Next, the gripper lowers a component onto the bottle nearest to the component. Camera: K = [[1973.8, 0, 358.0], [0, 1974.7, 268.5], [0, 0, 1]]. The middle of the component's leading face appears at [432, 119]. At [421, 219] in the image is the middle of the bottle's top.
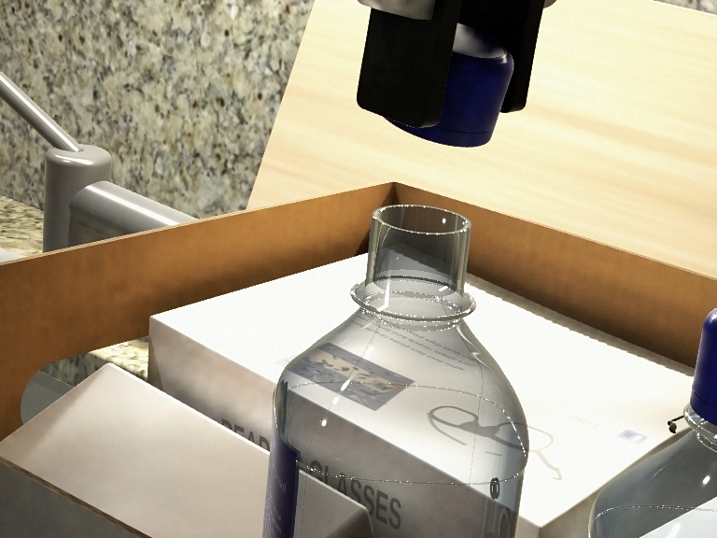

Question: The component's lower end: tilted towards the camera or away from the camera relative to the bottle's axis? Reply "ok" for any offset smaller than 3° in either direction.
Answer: Away
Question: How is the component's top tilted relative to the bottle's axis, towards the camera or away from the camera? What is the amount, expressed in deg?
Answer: Towards, 7°
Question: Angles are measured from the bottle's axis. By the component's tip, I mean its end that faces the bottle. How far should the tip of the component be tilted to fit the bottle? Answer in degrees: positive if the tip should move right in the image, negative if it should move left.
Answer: +11°
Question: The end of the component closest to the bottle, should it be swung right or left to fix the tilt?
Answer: It should be swung right.
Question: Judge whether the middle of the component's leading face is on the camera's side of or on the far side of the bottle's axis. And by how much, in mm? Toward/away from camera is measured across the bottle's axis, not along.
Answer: Far side, 4 mm
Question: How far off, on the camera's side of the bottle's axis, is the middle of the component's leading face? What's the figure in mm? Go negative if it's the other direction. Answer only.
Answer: -4
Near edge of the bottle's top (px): [420, 234]
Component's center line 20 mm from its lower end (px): [456, 46]
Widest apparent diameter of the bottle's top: 101 px
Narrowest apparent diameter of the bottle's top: 29 px
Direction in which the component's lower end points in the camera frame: [-0.28, 0.86, 0.42]
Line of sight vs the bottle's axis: 73°
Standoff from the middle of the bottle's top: 25 mm
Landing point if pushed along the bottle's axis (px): [422, 215]
